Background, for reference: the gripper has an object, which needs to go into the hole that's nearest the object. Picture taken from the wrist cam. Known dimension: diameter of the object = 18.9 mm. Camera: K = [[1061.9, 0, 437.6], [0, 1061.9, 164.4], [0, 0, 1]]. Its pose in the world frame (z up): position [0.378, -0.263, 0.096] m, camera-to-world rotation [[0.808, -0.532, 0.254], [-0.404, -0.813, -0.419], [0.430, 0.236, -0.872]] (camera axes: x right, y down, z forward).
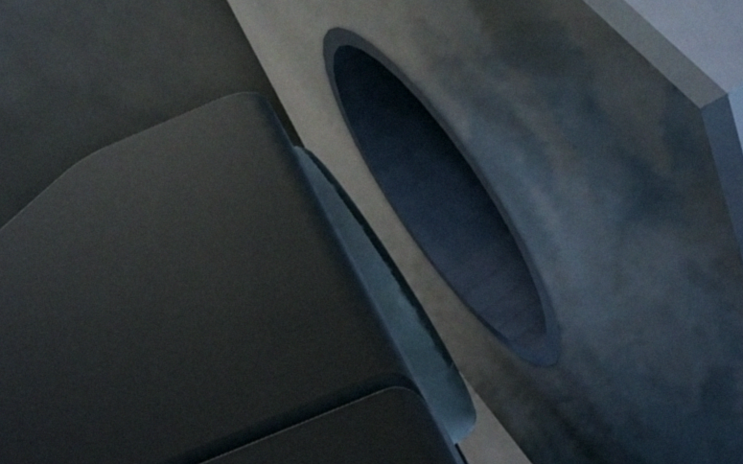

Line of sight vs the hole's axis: 77°
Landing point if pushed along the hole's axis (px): (457,235)
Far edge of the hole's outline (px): (405,223)
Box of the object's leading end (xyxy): [302, 141, 483, 424]
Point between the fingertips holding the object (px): (240,267)
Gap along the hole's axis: 5 mm

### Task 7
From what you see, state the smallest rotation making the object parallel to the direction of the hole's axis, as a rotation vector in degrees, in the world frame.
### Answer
[0, 5, -1]

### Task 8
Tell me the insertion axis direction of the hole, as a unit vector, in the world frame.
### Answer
[1.00, 0.00, 0.00]

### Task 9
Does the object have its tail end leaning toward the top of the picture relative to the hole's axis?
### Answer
Yes

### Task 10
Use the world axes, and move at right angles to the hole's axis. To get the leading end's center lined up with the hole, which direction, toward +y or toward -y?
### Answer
+y
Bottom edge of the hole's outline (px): (534,350)

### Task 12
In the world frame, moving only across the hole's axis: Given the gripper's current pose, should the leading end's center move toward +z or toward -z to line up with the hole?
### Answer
-z
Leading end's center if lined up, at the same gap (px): (366,245)
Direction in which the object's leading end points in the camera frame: [0.83, -0.52, 0.18]
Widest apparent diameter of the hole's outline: 362 px
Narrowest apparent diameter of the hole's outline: 85 px
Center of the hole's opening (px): (433,200)

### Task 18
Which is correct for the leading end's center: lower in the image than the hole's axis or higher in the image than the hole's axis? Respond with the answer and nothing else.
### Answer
Lower
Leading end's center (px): (390,281)

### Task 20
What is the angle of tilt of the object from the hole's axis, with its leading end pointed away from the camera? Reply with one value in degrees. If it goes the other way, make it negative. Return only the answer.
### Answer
-4

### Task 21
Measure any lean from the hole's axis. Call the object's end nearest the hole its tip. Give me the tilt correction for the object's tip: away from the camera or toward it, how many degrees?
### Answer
Away from the camera, 4°
